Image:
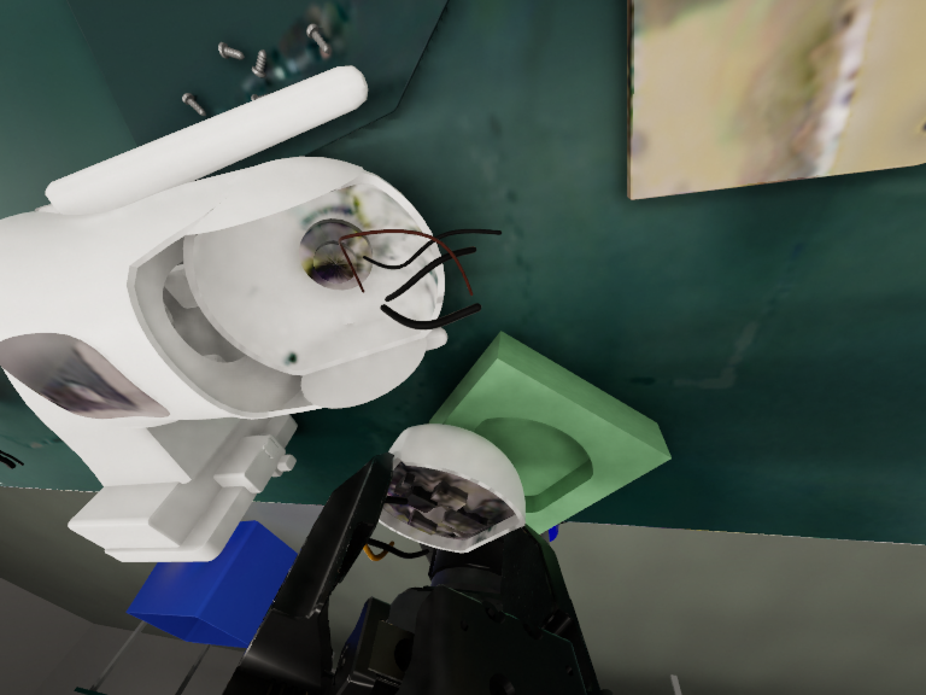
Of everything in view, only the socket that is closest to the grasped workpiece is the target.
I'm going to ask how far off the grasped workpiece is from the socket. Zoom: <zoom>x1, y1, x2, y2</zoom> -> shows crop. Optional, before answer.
<zoom>330, 180, 750, 600</zoom>
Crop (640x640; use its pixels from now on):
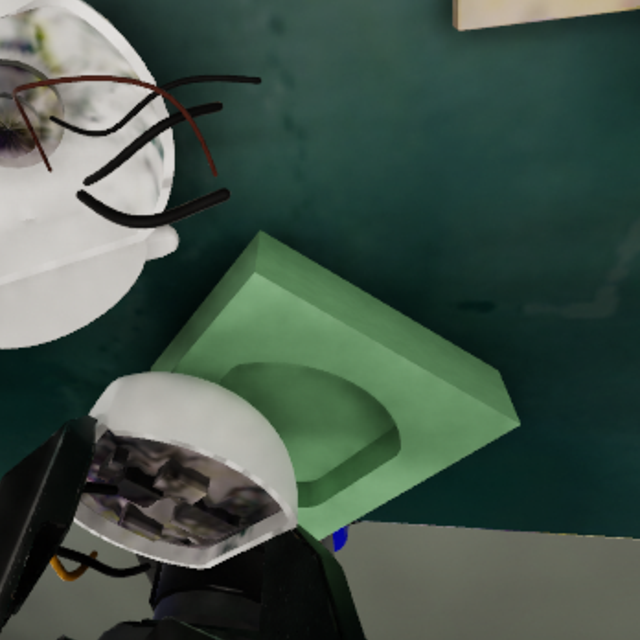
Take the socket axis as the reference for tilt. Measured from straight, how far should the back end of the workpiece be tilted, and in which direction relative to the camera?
4°, toward the camera
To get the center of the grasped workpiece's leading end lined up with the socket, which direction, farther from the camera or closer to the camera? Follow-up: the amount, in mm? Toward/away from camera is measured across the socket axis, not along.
Farther, 8.2 mm
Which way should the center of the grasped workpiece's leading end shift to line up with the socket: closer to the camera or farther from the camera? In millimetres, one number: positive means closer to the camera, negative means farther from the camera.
-8.2
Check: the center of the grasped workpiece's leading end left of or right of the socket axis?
Left
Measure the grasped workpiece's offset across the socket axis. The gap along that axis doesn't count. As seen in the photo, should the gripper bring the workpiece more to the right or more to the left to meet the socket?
It should bring it more to the right.
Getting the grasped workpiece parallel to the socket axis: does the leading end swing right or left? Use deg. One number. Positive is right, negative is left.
-3
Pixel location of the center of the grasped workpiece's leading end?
(185, 427)
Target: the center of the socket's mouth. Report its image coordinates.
(279, 443)
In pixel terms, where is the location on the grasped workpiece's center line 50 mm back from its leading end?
(141, 587)
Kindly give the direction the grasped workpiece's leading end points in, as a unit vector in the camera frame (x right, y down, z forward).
[0.21, -0.62, 0.76]
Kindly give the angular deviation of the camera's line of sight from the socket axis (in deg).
54°
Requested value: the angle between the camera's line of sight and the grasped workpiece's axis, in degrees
59°
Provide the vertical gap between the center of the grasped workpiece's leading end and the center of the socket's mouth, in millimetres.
5.9 mm
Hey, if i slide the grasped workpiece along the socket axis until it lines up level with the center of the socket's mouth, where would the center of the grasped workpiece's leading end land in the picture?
(188, 413)
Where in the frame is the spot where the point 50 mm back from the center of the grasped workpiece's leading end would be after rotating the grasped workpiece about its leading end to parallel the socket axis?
(149, 584)
